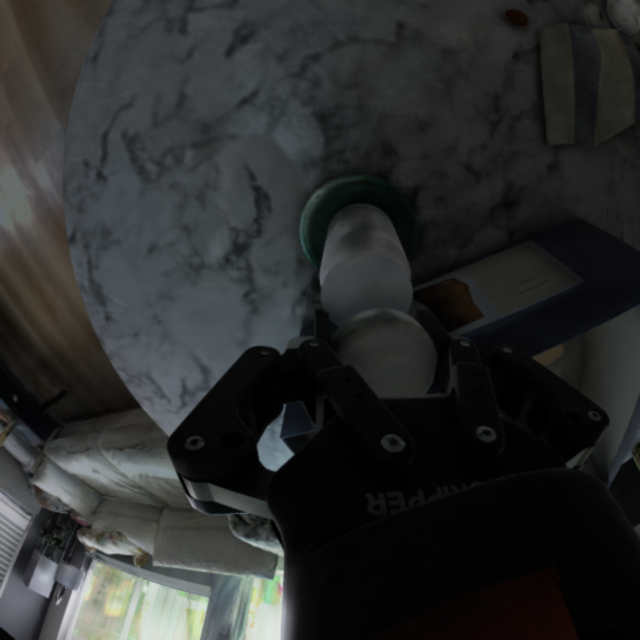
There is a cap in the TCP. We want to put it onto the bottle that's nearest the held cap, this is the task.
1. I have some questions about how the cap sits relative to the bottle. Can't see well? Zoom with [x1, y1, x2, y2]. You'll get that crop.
[200, 200, 480, 480]
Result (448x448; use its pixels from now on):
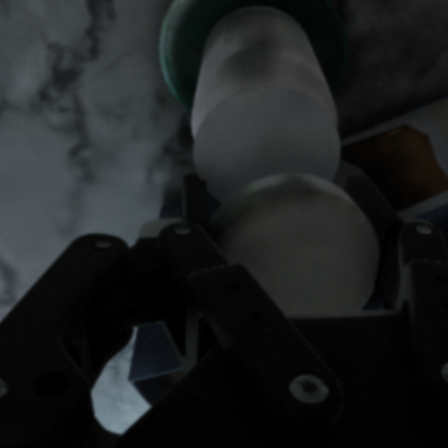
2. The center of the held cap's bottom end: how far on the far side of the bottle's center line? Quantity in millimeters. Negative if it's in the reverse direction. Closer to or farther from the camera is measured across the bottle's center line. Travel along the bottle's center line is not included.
24
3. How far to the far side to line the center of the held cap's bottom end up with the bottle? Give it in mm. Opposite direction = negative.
-24
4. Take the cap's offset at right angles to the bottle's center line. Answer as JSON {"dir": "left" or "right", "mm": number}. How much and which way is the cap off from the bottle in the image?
{"dir": "right", "mm": 3}
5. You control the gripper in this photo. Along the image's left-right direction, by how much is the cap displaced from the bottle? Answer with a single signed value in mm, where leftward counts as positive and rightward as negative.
-3 mm
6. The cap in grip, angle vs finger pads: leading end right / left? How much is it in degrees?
0 degrees
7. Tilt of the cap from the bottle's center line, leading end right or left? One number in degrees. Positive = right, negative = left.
-8
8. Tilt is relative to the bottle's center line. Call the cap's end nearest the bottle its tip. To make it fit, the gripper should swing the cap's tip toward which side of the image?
Right
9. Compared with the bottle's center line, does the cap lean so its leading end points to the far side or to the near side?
Far side
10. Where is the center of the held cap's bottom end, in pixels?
[286, 253]
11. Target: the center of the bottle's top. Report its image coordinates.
[267, 155]
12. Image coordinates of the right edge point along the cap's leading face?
[366, 239]
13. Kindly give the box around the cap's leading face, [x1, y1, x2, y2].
[201, 173, 366, 322]
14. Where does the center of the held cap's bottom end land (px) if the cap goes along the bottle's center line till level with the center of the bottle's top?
[282, 219]
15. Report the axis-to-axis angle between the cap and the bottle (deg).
15
